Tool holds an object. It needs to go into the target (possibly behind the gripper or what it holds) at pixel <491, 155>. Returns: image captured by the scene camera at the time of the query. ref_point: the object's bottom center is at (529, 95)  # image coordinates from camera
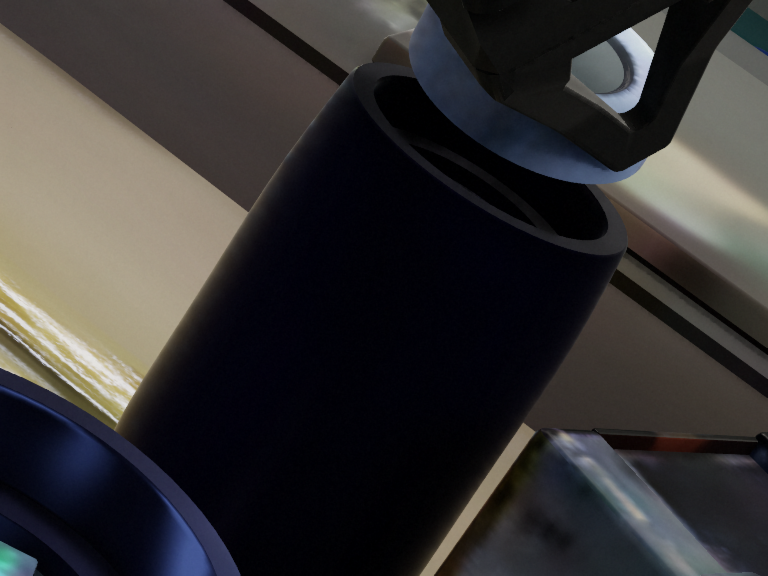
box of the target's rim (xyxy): [374, 76, 606, 238]
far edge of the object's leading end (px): (561, 43)
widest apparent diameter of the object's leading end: 265 px
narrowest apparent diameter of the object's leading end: 128 px
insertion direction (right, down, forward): [-0.51, 0.78, 0.37]
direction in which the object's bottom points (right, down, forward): [-0.40, 0.71, 0.58]
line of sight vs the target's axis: 73.2°
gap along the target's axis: 16 mm
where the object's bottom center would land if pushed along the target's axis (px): (492, 151)
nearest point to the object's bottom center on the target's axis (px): (528, 98)

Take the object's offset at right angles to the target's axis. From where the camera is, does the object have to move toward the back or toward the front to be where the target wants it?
front

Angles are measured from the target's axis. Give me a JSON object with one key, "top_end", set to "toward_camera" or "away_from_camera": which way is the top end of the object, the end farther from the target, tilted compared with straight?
{"top_end": "toward_camera"}

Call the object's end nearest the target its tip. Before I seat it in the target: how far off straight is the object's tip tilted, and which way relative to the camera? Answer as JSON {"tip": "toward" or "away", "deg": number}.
{"tip": "away", "deg": 14.0}
